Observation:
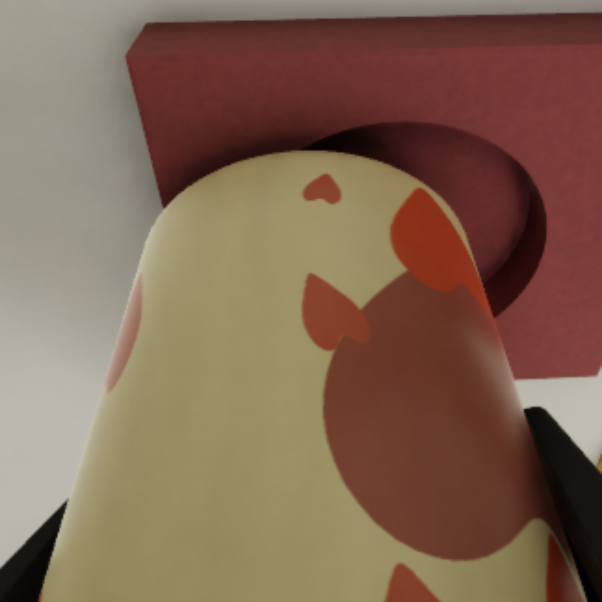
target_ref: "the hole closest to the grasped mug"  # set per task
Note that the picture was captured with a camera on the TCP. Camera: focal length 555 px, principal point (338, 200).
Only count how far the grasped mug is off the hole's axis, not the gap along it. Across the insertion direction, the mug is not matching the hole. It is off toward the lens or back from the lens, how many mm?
Toward the lens, 2 mm.

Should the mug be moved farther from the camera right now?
Yes

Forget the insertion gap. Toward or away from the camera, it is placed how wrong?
Too much toward the camera

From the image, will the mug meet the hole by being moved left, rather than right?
No

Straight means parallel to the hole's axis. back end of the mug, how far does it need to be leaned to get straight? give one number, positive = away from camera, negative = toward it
-5°

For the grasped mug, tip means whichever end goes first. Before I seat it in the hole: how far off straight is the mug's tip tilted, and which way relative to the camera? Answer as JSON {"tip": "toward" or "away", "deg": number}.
{"tip": "toward", "deg": 5}

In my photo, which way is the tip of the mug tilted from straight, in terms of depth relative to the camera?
Toward the camera
